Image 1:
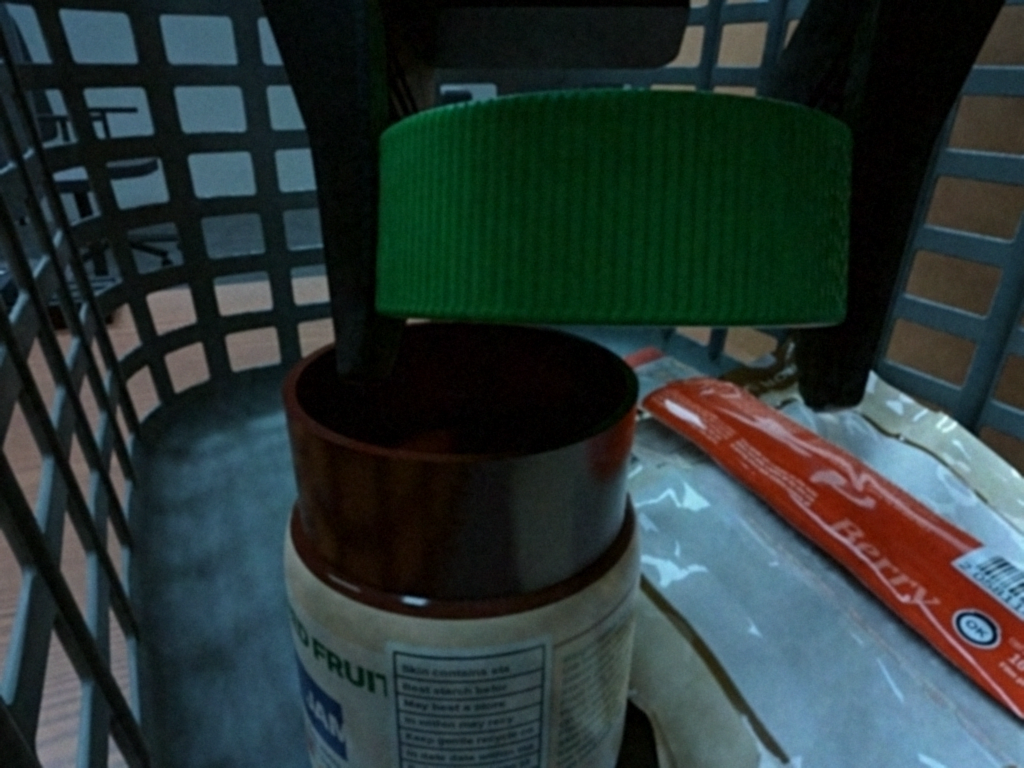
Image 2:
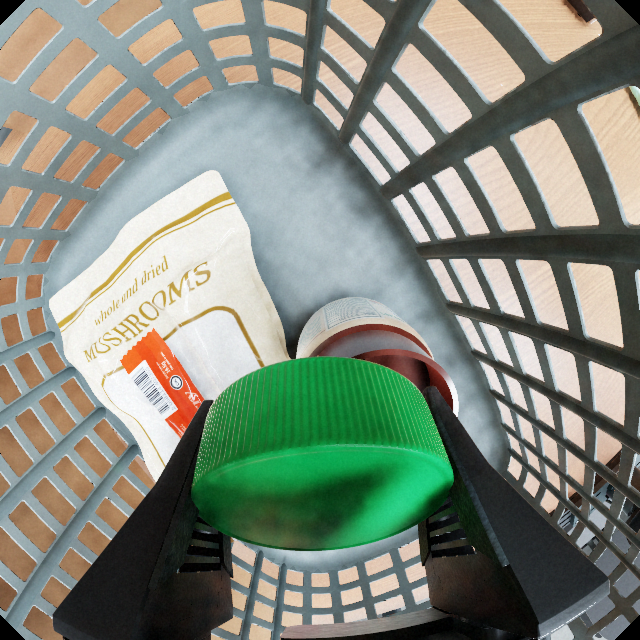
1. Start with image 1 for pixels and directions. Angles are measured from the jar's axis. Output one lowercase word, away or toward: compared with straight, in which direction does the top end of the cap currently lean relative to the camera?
away

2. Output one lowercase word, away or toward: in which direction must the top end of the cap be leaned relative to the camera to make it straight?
toward

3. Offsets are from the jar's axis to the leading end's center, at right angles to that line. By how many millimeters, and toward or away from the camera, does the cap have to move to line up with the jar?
5.7 mm away from the camera.

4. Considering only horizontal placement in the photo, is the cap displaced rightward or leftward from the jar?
It's displaced rightward.

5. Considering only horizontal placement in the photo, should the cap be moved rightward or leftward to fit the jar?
It should be moved leftward.
